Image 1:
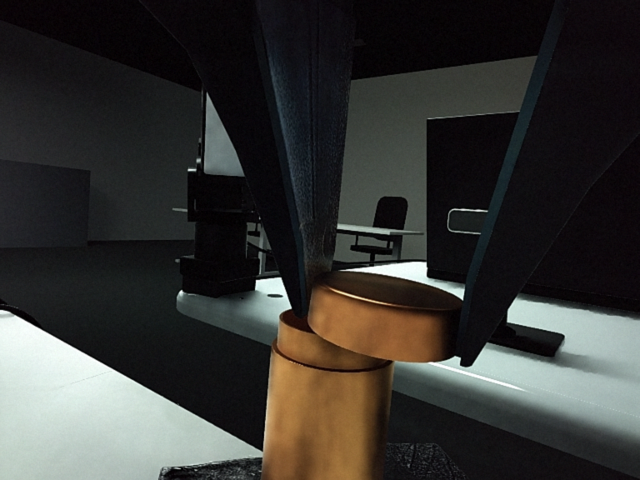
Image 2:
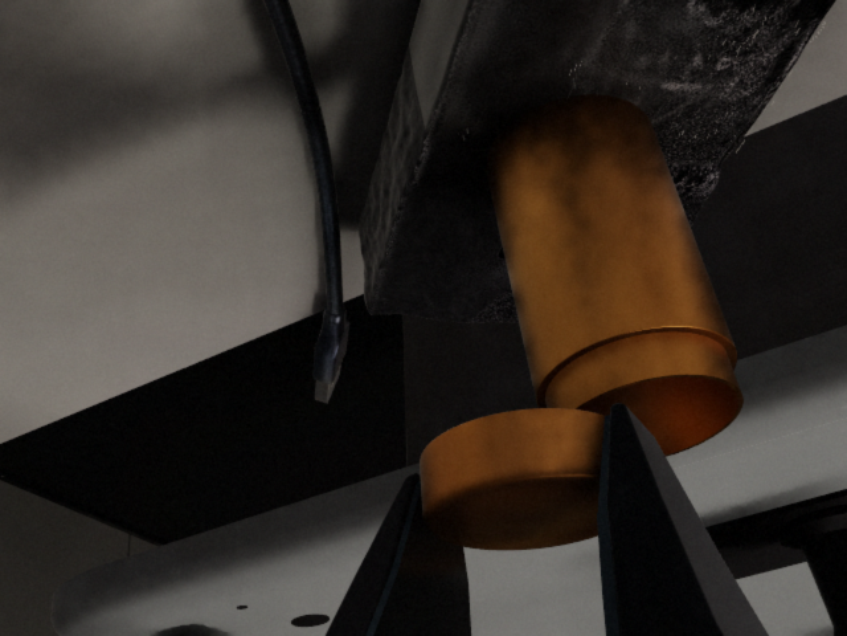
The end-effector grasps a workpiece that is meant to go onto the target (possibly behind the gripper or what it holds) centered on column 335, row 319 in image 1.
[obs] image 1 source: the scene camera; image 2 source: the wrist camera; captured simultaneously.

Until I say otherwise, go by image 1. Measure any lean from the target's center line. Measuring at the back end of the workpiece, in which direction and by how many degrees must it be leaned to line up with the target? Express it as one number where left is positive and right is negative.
+4°
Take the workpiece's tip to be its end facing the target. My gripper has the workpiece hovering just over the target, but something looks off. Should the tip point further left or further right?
Further right.
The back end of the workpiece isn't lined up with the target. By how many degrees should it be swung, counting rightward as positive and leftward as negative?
-4°
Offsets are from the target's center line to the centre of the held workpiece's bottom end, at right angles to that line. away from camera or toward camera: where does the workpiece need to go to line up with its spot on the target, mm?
away from camera, 17.3 mm
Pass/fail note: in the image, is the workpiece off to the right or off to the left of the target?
Off to the right
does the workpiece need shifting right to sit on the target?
no
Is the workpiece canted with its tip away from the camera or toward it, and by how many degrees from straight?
Tip away from the camera, 2°
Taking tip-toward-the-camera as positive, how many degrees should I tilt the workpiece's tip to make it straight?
2 degrees
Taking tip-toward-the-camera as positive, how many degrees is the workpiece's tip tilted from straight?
-2 degrees
